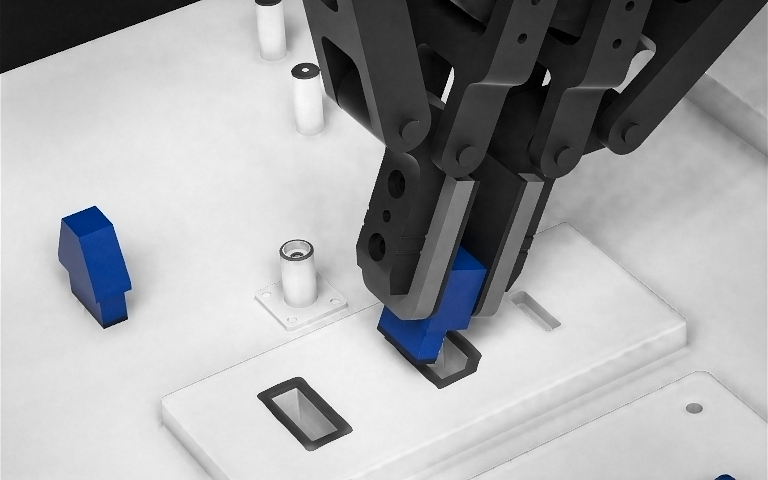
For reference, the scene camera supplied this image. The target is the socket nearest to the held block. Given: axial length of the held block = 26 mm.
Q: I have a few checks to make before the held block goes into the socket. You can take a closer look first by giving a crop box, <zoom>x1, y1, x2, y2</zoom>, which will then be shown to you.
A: <zoom>270, 240, 500, 470</zoom>
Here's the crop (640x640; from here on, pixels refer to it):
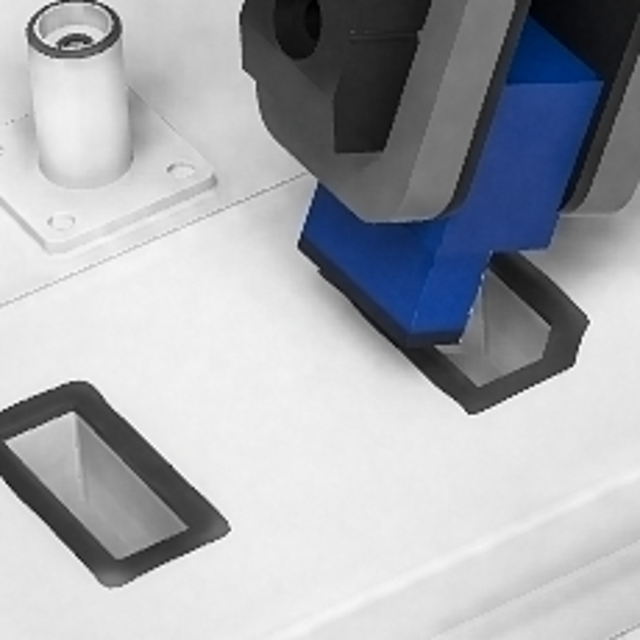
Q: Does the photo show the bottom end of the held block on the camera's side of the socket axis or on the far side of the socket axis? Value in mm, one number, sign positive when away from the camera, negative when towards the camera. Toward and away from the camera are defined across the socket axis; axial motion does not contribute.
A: -4
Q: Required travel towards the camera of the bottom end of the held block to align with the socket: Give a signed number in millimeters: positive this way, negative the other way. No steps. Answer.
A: -4
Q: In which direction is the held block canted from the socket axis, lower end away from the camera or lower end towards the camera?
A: Towards
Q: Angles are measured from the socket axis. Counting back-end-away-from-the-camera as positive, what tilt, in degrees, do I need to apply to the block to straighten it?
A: -12 degrees
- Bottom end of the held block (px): (386, 294)
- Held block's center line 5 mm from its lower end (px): (404, 243)
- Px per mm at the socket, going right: 11.8
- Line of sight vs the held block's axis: 65°
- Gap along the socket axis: 5 mm
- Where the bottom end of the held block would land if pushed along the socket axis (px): (389, 342)
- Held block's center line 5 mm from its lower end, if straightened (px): (384, 248)
